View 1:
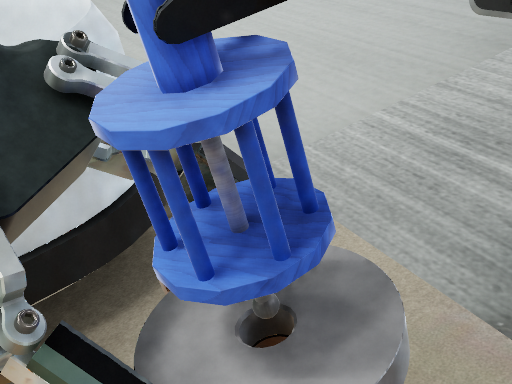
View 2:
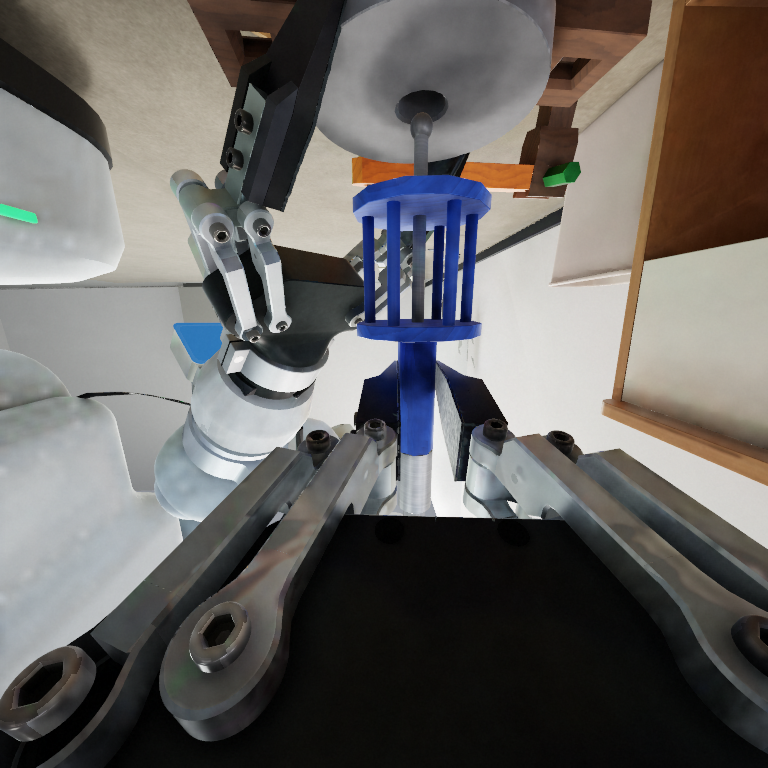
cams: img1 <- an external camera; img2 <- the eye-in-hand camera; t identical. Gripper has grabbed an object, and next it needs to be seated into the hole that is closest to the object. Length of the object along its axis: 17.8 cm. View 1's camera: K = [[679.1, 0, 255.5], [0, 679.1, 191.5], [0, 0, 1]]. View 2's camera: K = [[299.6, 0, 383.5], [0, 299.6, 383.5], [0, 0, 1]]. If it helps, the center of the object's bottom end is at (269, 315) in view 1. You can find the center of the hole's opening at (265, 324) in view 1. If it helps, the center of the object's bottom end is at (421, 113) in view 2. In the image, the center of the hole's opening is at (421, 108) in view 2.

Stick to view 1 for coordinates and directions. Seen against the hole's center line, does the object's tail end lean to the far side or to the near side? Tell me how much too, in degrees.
near side, 0.4 degrees

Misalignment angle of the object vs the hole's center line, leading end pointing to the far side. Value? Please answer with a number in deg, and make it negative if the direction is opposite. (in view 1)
0.4

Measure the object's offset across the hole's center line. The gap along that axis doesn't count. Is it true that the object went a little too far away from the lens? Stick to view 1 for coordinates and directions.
Yes

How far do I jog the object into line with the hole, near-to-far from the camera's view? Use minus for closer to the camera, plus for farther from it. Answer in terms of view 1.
-0.8 mm

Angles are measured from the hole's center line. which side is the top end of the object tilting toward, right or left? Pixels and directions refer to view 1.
left

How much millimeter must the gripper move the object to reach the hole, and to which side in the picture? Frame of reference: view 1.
1.8 mm to the left
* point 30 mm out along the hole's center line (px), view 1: (242, 242)
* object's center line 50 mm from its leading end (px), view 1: (221, 171)
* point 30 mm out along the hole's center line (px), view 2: (420, 203)
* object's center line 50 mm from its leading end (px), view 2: (418, 267)
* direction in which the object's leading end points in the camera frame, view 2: [-0.01, -0.96, -0.27]
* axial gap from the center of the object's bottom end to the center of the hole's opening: 2.5 mm
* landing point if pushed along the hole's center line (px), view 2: (421, 105)
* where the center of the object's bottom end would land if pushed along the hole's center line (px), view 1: (270, 321)

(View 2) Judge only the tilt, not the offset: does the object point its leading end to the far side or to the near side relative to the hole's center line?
near side
